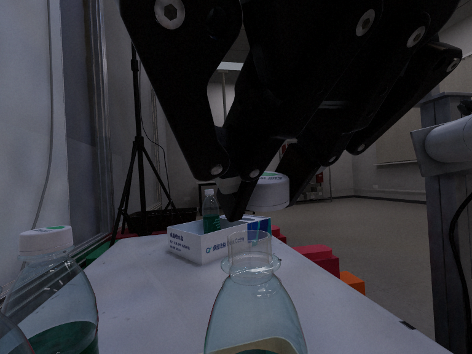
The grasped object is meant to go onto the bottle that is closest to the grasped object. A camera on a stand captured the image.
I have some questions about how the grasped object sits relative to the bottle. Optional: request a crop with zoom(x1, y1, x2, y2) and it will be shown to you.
zoom(210, 160, 350, 300)
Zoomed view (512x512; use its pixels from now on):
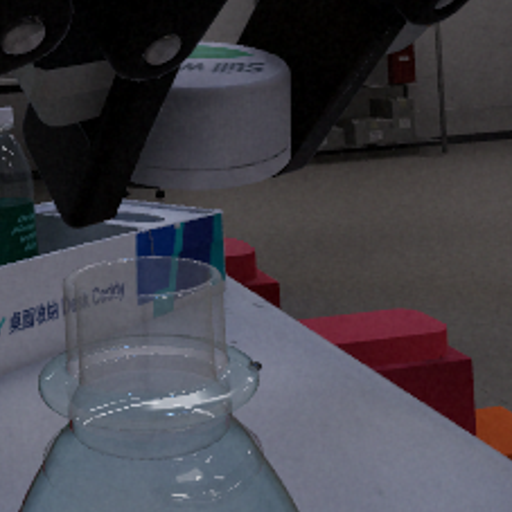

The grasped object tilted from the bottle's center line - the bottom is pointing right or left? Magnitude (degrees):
3° left

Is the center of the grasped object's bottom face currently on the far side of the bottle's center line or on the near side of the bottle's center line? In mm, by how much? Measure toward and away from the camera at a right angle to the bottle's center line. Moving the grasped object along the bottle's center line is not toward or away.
5.6 mm to the far side

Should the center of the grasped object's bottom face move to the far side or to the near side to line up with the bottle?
near side

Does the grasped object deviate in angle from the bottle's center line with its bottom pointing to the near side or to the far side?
far side

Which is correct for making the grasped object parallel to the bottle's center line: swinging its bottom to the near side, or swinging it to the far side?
near side

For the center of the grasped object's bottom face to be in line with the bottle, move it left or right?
left
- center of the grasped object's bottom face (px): (188, 151)
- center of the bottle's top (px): (141, 274)
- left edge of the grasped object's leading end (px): (90, 150)
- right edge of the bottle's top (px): (222, 271)
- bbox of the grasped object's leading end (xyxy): [90, 119, 289, 190]
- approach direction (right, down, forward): [0.06, 1.00, -0.01]
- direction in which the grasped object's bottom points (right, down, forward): [0.02, 0.97, 0.25]
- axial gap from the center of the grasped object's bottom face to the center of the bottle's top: 18.8 mm
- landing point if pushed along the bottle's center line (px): (195, 264)
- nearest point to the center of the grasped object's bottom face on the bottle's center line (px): (134, 157)
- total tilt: 15°
